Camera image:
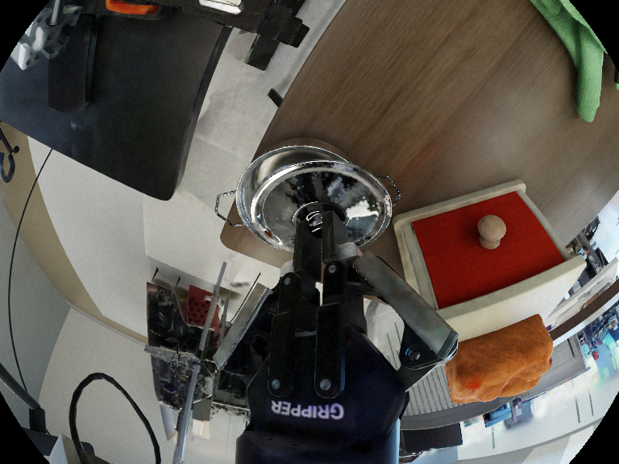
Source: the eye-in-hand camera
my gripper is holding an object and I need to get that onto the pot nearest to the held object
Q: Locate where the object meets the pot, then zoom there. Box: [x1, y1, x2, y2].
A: [190, 130, 450, 390]
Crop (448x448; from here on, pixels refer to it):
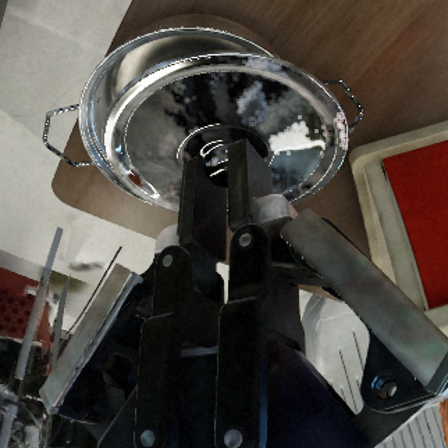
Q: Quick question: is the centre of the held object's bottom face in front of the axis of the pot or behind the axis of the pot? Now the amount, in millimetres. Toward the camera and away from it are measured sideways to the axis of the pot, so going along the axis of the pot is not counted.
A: In front, 2 mm
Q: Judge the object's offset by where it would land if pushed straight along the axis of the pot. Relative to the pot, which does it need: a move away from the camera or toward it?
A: away
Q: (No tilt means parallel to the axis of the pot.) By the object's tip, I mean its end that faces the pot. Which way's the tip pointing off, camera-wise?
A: Toward the camera.
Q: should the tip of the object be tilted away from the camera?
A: yes
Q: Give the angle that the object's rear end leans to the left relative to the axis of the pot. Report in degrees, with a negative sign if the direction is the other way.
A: -1.2
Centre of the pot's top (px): (193, 135)
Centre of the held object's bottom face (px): (225, 150)
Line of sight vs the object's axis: 48.5 deg
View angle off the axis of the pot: 39.0 deg
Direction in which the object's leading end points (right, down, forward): [0.03, -0.79, 0.61]
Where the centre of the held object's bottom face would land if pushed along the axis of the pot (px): (225, 134)
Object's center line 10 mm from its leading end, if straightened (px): (225, 167)
